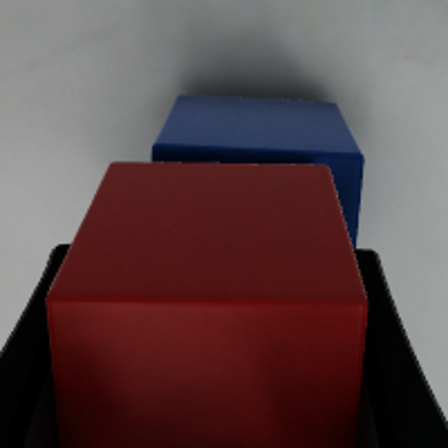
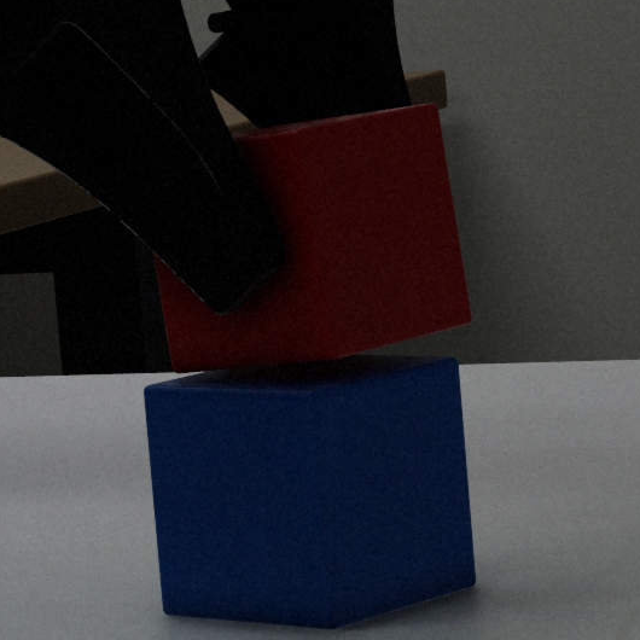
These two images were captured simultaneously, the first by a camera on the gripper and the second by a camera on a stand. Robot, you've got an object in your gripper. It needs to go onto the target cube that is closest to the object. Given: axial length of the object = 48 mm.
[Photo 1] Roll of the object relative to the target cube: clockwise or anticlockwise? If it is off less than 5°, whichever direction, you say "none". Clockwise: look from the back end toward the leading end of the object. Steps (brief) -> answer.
Across its leading end, its midline runs from (114, 251) to (324, 254)
Matched to the target cube, that would run from (114, 248) to (324, 257)
So it's rolled about 2° anticlockwise
Answer: none
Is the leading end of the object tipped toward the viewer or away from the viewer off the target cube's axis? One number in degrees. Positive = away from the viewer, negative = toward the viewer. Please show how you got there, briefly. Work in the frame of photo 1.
If it were straight, the object would be seen about 27° from end-on
It's seen about 33° from end-on
Its back end leans 33 - 27 = 6° away from the viewer, so its leading end points toward the viewer
Answer: -6
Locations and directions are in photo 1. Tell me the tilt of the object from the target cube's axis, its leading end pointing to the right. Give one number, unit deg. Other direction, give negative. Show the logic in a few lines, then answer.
Leading end at (219, 253)
30 mm back along its center line: (212, 343)
If it were straight, that would be at (211, 330)
The difference has a component of 2.3 px to the right
At about 5.43 px/mm, that's 2.3 / 5.43 = 0.4 mm
Its back end leans asin(0.4 / 30) = 1° that way, so its leading end points to the left
Answer: -1
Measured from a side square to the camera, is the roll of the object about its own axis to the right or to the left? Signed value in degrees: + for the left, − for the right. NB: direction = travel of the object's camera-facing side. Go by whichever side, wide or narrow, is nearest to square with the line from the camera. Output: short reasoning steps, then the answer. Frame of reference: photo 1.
Across its leading end, its midline runs from (114, 251) to (324, 254)
Square to the camera, that would run from (114, 246) to (323, 260)
So it's rolled about 3° to the left
Answer: 3
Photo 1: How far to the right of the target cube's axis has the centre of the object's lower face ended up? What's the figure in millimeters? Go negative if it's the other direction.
-7.8
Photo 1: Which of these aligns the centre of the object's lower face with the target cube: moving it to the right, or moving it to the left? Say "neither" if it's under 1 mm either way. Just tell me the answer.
right
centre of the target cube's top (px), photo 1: (253, 248)
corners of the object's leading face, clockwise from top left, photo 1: (109, 159), (330, 162), (319, 337), (118, 335)
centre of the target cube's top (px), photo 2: (300, 370)
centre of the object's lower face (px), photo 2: (323, 349)
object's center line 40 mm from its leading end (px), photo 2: (293, 165)
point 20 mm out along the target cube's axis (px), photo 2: (292, 278)
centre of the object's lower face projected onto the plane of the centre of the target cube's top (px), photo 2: (324, 365)
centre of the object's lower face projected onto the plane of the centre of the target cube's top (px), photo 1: (220, 246)
